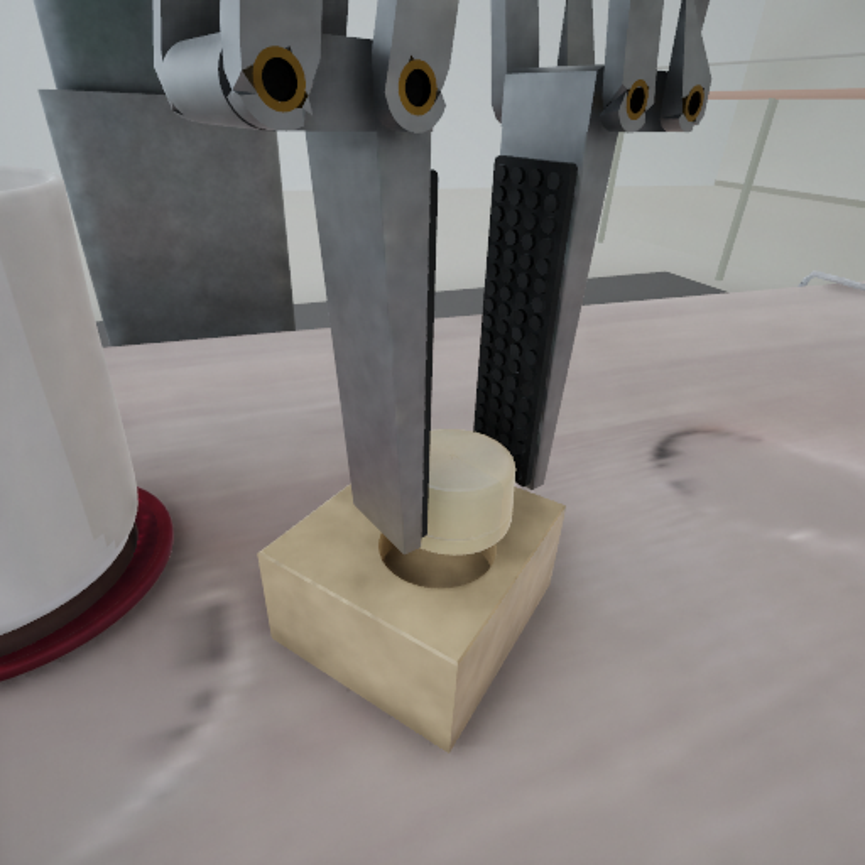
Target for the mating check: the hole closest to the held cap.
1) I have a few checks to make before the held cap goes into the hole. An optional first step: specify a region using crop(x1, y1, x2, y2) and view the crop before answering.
crop(350, 390, 610, 650)
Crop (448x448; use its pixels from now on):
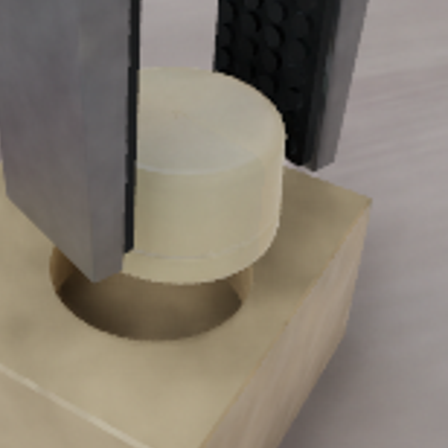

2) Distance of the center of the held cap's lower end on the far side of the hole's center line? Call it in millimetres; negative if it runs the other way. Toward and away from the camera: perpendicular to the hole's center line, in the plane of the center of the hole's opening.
-0.9

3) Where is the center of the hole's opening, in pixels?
(151, 264)

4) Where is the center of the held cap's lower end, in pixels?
(174, 213)

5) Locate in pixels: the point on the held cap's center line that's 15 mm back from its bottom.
(179, 127)

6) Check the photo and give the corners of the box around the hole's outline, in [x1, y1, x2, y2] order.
[49, 201, 252, 341]

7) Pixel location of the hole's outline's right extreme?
(252, 272)

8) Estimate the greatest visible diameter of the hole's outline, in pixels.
203 px

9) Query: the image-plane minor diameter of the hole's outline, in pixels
139 px

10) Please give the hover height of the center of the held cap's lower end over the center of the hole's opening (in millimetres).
11.0 mm

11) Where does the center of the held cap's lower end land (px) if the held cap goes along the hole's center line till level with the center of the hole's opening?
(170, 270)
